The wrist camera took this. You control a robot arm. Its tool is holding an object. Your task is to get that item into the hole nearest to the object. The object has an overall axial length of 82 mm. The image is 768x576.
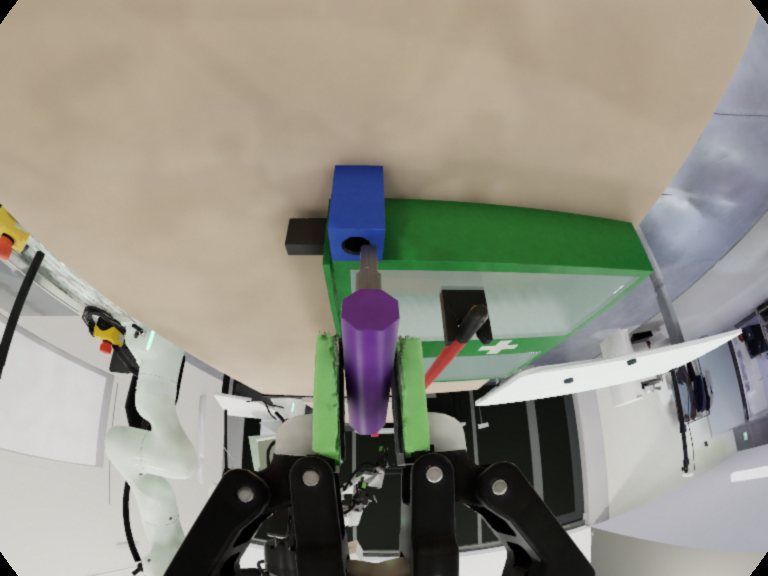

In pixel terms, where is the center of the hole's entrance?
[356, 246]
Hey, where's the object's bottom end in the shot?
[368, 249]
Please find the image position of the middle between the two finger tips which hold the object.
[367, 350]
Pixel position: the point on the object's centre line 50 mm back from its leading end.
[368, 324]
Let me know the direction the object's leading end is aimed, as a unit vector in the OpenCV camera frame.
[-0.03, -0.67, 0.74]
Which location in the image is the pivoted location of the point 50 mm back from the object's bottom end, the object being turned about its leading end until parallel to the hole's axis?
[369, 344]
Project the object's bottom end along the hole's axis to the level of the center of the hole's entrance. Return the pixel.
[368, 242]
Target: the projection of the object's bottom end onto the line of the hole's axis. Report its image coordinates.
[356, 252]
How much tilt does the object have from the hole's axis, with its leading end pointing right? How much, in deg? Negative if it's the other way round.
1
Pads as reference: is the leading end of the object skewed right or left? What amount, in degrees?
Right, 2°
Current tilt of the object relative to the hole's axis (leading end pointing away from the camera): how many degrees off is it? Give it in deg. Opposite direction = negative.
19
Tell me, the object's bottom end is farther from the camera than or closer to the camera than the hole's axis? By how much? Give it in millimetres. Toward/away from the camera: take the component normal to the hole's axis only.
Closer, 3 mm
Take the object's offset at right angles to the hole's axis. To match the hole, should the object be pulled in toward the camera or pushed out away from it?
Pushed out
